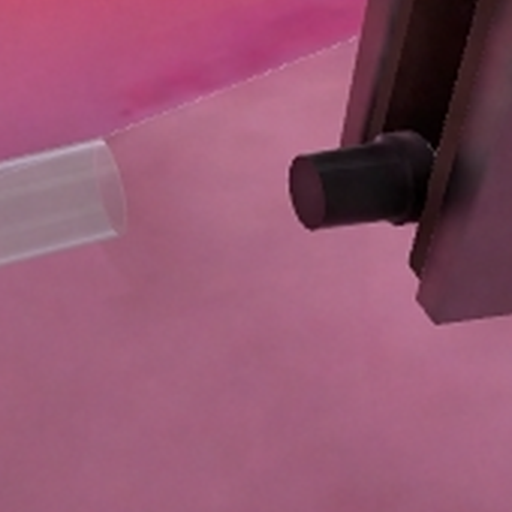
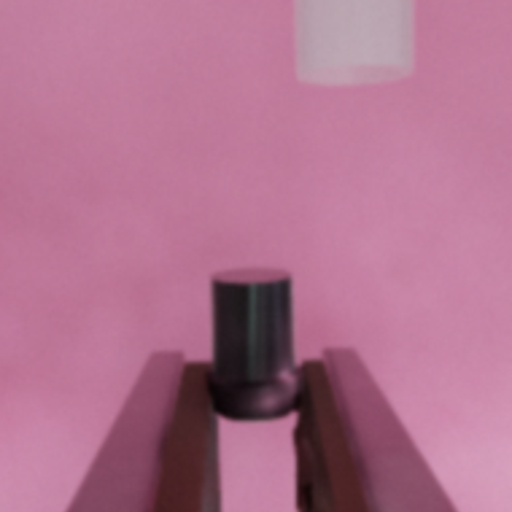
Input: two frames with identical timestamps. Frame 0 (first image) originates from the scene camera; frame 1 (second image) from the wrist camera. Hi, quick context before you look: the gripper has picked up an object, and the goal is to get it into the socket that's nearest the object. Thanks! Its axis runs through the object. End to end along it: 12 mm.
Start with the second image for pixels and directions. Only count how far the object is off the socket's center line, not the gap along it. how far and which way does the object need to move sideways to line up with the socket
9 mm right

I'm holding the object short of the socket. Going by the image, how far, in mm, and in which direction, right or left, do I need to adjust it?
9 mm, right

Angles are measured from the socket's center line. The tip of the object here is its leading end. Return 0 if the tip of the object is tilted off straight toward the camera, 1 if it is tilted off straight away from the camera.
0

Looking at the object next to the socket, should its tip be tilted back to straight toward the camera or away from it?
Its tip should be tilted back away from the camera.

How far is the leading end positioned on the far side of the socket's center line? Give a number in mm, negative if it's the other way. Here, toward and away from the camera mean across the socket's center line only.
-2

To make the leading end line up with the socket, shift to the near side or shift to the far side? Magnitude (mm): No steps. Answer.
far side, 2 mm
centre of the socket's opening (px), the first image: [109, 187]
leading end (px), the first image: [306, 192]
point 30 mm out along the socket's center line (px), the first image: [395, 117]
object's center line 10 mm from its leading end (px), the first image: [404, 178]
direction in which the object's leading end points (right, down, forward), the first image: [-0.97, 0.11, -0.24]
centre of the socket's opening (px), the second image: [354, 75]
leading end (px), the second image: [251, 275]
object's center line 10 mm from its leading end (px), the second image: [254, 387]
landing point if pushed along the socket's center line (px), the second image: [242, 74]
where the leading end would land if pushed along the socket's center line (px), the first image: [144, 233]

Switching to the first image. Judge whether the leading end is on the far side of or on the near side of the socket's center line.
near side

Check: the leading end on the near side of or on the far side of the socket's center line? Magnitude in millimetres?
near side, 8 mm
